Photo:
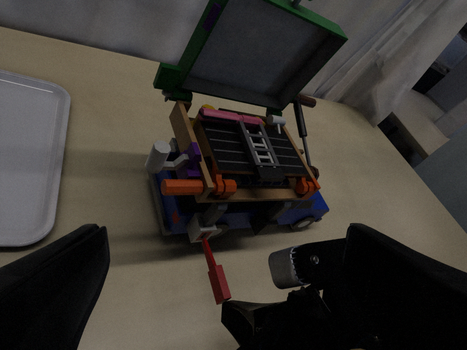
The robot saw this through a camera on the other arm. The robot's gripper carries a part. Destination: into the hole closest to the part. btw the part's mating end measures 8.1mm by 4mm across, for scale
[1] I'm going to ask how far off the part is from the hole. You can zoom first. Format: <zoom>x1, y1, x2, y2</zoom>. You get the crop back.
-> <zoom>150, 190, 250, 290</zoom>
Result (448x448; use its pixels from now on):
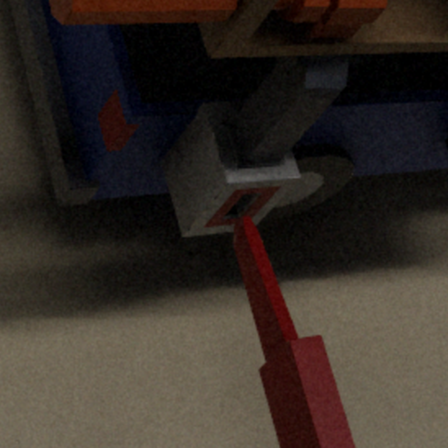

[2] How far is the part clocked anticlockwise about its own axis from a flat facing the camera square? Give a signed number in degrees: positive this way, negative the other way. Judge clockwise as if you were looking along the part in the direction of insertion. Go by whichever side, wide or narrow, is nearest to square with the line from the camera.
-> -30

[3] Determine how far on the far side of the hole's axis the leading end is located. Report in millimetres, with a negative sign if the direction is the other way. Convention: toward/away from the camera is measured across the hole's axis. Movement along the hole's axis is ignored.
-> -8.8

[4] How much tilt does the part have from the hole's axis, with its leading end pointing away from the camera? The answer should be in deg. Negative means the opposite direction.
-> 0

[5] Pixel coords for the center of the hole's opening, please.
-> (242, 206)

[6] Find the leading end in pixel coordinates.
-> (241, 221)

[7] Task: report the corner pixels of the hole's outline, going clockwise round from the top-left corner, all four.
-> (244, 194), (261, 193), (239, 217), (223, 219)

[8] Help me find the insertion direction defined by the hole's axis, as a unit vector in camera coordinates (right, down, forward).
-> [-0.32, -0.80, 0.51]

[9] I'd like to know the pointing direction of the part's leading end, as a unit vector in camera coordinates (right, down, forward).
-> [-0.31, -0.80, 0.51]

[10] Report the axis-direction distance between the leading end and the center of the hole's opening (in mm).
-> 7.3 mm

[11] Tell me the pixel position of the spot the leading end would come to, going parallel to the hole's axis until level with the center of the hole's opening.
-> (233, 195)

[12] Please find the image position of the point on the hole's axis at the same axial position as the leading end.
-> (249, 231)

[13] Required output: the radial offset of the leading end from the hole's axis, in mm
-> 8.9 mm
